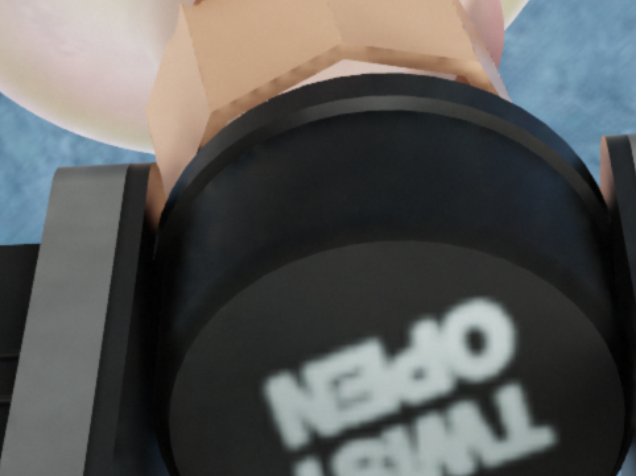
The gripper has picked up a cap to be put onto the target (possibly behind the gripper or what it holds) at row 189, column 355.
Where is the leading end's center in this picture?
(386, 273)
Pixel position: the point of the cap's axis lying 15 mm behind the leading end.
(390, 407)
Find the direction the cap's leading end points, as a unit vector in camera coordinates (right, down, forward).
[-0.05, -0.52, 0.85]
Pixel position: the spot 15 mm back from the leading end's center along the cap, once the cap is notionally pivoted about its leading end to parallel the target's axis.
(438, 428)
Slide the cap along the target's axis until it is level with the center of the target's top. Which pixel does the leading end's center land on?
(358, 189)
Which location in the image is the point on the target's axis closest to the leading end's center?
(384, 273)
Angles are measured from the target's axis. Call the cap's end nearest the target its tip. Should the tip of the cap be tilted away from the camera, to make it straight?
No
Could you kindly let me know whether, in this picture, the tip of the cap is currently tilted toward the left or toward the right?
The tip is tilted toward the right.
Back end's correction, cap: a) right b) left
a
